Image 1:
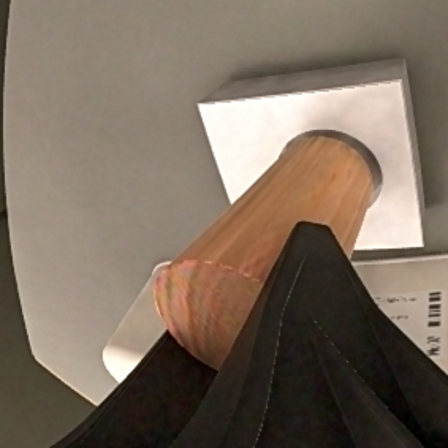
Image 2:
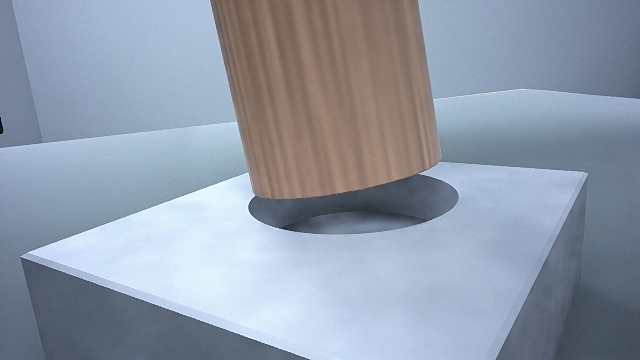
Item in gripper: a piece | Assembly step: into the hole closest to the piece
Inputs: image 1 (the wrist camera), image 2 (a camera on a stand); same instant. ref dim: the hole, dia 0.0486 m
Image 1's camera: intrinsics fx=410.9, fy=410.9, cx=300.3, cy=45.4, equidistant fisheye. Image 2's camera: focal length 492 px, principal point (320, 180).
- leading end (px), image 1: (323, 183)
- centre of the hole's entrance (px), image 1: (328, 177)
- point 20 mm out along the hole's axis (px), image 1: (317, 203)
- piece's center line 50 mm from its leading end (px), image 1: (284, 244)
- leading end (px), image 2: (346, 173)
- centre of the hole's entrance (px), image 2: (351, 195)
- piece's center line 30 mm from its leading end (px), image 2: (321, 41)
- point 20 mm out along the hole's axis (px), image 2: (347, 111)
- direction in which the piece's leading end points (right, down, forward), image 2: [0.19, 0.97, 0.17]
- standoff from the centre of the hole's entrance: 5.7 mm
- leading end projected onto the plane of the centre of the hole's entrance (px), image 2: (347, 196)
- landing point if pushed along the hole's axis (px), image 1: (326, 176)
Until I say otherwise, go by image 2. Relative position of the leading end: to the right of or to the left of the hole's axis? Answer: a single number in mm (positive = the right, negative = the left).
-1.0
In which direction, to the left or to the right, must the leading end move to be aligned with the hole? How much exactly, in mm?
right, 1.0 mm
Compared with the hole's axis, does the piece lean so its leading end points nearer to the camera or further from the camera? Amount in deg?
nearer, 5°
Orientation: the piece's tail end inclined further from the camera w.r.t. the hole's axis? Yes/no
yes
